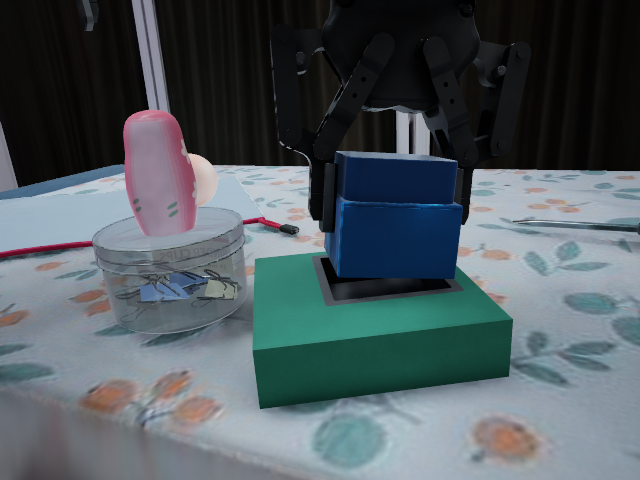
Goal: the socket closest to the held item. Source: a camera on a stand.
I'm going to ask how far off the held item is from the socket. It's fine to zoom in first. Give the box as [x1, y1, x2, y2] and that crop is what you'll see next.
[220, 90, 490, 360]
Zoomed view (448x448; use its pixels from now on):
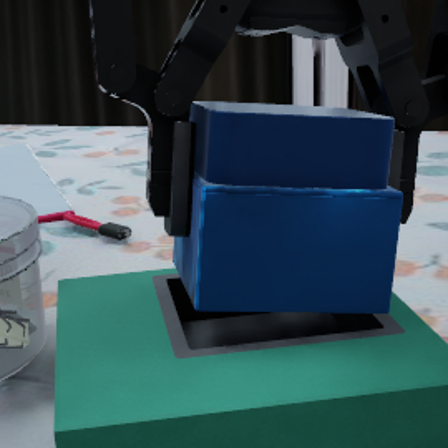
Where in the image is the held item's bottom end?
[271, 284]
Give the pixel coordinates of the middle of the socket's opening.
[265, 301]
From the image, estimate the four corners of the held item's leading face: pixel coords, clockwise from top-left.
[172, 260], [330, 264], [390, 313], [195, 311]
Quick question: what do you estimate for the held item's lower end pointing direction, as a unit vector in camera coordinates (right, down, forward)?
[-0.05, 0.97, 0.23]
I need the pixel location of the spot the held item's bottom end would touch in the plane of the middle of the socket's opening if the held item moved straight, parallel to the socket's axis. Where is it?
[271, 302]
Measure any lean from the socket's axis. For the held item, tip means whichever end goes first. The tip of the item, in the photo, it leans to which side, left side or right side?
left
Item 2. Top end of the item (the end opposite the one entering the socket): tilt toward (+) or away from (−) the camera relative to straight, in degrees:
-6°
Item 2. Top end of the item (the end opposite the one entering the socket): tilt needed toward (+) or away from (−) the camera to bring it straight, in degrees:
6°
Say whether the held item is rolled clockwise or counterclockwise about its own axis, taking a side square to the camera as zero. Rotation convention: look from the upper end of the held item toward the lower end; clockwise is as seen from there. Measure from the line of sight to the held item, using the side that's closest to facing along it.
counterclockwise
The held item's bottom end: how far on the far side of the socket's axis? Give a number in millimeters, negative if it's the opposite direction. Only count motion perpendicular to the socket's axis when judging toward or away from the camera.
-1.4
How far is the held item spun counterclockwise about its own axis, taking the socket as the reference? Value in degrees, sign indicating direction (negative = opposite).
-1
